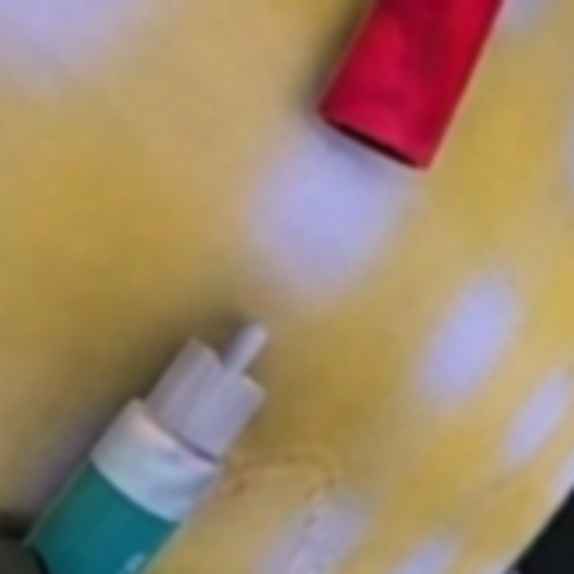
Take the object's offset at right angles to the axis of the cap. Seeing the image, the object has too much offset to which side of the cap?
The left

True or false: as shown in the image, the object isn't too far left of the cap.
False

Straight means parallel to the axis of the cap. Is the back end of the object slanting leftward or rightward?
It slants leftward.

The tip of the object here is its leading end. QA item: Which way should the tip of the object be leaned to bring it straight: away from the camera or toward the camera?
The tip should be leaned 13° toward the camera.
